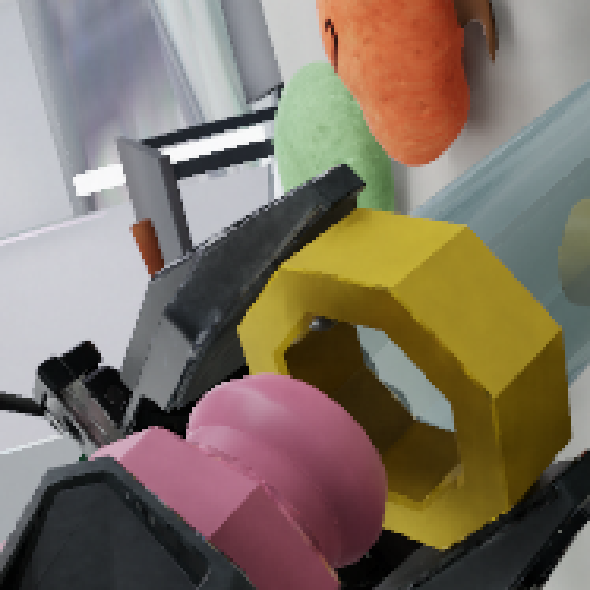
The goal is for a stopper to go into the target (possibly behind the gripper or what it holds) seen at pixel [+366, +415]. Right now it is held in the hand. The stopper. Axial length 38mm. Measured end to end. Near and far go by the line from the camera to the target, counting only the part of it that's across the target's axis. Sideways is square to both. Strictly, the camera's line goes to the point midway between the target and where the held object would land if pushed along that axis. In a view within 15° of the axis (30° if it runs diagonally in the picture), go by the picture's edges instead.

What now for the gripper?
Tilt the stopper's rear end 5° toward the top of the picture, pivoting on its leading end. Move the stopper 0.15 cm toward the bottom of the picture and 0.55 cm further from the camera. Then slide it straight in.
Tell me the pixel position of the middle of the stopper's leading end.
(309, 448)
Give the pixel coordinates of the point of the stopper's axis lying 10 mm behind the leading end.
(249, 514)
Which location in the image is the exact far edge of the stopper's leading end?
(273, 482)
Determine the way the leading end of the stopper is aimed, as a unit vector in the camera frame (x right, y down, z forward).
[0.58, -0.65, 0.49]
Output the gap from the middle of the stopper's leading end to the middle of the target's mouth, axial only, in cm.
1.15
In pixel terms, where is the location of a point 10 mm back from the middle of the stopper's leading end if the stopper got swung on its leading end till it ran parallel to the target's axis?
(242, 508)
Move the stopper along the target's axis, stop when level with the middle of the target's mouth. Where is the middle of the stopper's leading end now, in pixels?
(378, 384)
